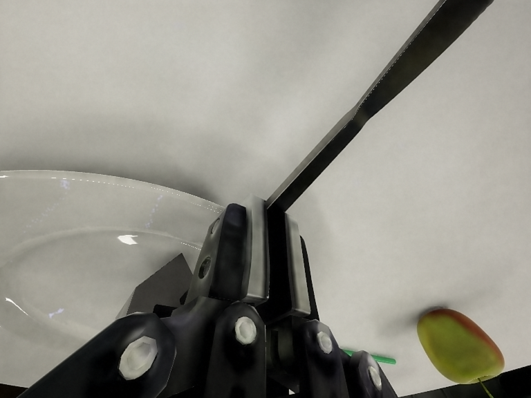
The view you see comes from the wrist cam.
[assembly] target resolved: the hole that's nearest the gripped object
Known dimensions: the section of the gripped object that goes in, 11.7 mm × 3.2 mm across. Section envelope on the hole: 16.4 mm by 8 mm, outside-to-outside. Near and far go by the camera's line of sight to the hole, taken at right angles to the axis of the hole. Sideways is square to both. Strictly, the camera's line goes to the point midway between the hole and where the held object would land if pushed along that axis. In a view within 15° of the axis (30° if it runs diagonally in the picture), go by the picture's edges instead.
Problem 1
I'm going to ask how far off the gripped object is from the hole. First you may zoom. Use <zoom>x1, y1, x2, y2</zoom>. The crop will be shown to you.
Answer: <zoom>130, 250, 230, 350</zoom>
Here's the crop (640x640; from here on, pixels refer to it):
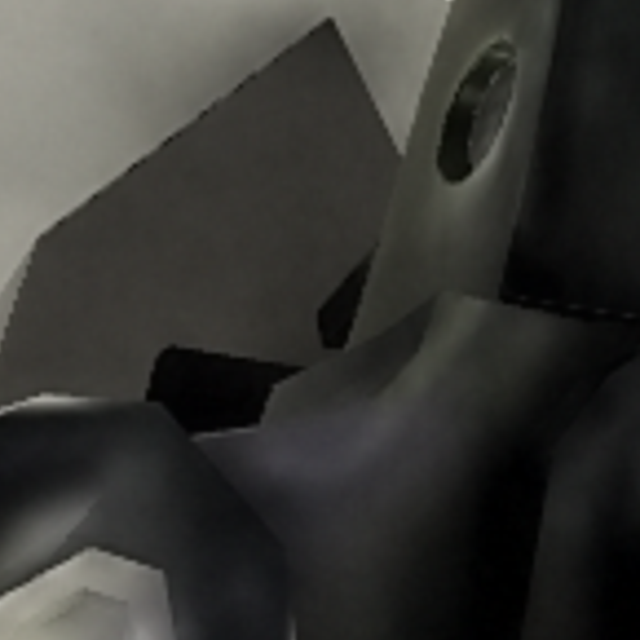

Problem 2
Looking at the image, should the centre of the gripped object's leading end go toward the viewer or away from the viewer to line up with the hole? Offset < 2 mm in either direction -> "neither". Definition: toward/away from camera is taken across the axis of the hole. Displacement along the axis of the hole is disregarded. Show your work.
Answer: Leading end at [379, 321], hole at [255, 412]
Gap along the axis ≈ 4.2 mm
Pushed straight in, it lands at [356, 346]
Its miss has a component of 117.8 px away from the viewer
Scale that way ≈ 12.65 px/mm
Offset = 117.8 / 12.65 = 9.3 mm
So: Toward

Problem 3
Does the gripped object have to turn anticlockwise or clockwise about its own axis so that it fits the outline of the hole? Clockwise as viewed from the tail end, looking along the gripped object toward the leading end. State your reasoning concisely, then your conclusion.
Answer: Across its leading end, its midline runs from [375, 303] to [383, 339]
Matched to the hole, that would run from [381, 303] to [376, 339]
So it's rolled about 22° anticlockwise
So: Clockwise
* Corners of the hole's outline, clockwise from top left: [159, 343], [364, 377], [350, 480], [130, 452]
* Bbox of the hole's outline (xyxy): [130, 343, 364, 480]
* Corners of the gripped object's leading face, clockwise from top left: [309, 316], [436, 290], [445, 325], [316, 354]
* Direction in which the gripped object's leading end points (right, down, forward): [-0.59, 0.69, 0.43]
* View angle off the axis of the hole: 30 degrees
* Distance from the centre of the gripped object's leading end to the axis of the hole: 9.6 mm
